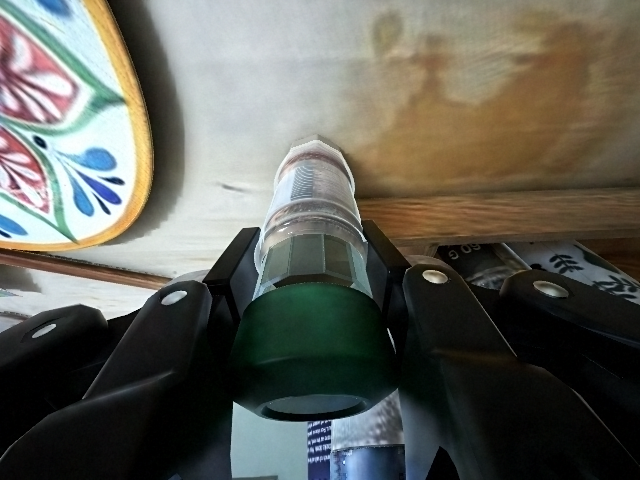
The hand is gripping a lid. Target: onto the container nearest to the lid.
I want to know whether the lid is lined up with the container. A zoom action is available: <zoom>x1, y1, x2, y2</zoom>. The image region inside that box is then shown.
<zoom>140, 200, 410, 470</zoom>
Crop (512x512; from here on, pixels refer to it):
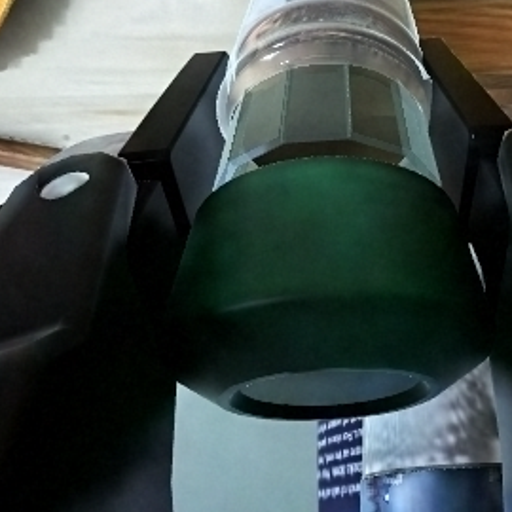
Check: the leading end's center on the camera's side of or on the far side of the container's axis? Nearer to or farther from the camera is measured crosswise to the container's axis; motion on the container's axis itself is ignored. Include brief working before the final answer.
Leading end at (327, 236), container at (328, 207)
Gap along the axis ≈ 2.7 mm
Pushed straight on, it lands at (327, 219)
Its miss has a component of 12.8 px away from the camera
Scale that way ≈ 3.43 px/mm
Offset = 12.8 / 3.43 = 3.7 mm
Answer: far side
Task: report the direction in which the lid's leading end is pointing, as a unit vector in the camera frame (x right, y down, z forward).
[-0.05, -0.64, 0.76]
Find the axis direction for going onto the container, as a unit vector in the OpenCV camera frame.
[-0.02, -0.64, 0.76]
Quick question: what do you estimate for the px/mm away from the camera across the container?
3.6
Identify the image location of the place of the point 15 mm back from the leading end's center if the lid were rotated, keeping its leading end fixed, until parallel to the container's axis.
(327, 352)
